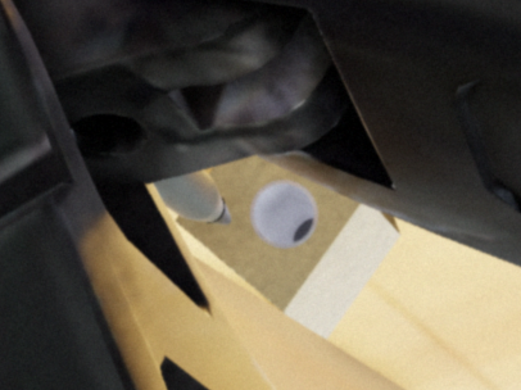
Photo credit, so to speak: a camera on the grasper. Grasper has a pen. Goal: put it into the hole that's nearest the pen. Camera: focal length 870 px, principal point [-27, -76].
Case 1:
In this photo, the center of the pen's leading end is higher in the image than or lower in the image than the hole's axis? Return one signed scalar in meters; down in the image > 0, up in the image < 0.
0.0059
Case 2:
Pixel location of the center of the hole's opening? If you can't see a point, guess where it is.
[283, 213]
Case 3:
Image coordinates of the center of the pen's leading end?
[226, 219]
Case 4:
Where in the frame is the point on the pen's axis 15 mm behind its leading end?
[199, 199]
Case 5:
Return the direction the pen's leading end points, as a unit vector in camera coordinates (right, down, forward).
[0.56, 0.50, 0.66]
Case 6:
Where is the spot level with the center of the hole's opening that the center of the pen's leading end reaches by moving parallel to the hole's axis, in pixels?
[259, 243]
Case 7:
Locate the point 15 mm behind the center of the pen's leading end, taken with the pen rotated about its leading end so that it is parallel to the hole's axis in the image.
[200, 200]
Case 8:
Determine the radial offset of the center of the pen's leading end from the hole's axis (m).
0.0090
